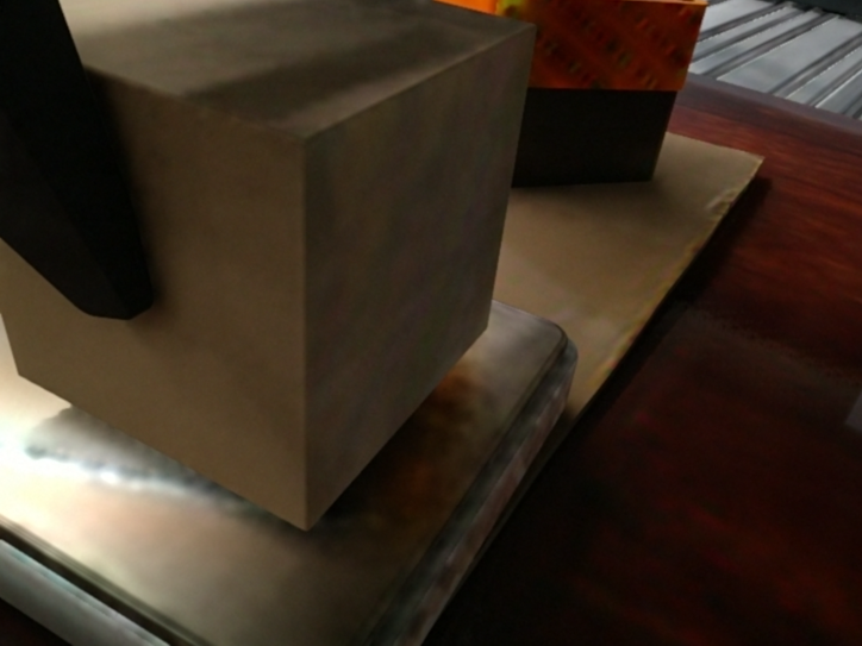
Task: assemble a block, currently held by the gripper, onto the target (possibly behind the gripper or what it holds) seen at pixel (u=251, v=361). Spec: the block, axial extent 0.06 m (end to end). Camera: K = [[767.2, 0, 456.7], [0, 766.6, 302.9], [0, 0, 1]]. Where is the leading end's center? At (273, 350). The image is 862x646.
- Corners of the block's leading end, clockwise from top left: (16, 376), (252, 234), (488, 328), (307, 534)
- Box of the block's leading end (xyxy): [16, 234, 488, 534]
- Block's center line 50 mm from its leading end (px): (264, 84)
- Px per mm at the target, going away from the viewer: 3.3
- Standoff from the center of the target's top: 7.2 mm
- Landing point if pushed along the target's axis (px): (274, 380)

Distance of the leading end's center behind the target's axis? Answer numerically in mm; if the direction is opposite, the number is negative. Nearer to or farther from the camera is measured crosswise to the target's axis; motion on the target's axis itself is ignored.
-6.1

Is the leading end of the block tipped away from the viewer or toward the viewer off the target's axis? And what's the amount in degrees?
Away, 1 degree

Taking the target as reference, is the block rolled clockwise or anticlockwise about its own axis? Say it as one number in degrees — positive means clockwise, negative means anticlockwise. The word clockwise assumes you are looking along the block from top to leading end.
1
